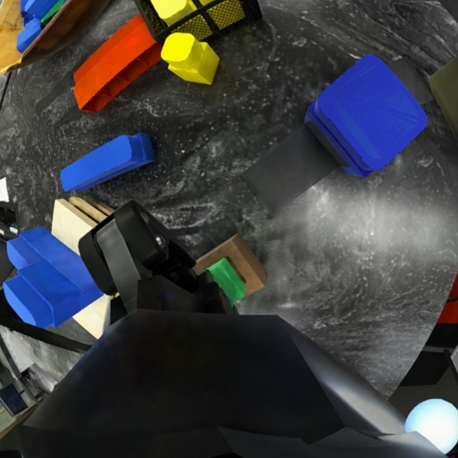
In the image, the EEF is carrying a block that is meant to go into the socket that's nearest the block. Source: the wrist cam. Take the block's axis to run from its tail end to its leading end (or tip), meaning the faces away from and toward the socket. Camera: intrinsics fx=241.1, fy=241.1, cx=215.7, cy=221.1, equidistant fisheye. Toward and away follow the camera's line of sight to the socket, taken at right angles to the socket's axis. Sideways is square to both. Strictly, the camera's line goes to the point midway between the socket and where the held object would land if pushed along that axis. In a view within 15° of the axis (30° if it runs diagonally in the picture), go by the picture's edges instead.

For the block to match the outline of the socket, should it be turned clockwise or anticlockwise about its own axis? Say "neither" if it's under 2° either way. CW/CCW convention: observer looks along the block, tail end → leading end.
neither
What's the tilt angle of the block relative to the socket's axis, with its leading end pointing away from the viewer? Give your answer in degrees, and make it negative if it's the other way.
6
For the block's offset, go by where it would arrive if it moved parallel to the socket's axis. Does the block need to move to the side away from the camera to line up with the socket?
Yes
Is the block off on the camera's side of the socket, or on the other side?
the camera's side
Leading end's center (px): (206, 290)
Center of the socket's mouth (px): (211, 283)
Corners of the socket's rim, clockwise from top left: (180, 283), (227, 254), (247, 282), (198, 307)
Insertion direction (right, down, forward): [0.31, -0.21, 0.93]
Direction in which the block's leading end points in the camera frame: [0.22, -0.15, 0.96]
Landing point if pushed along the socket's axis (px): (216, 276)
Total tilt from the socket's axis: 7°
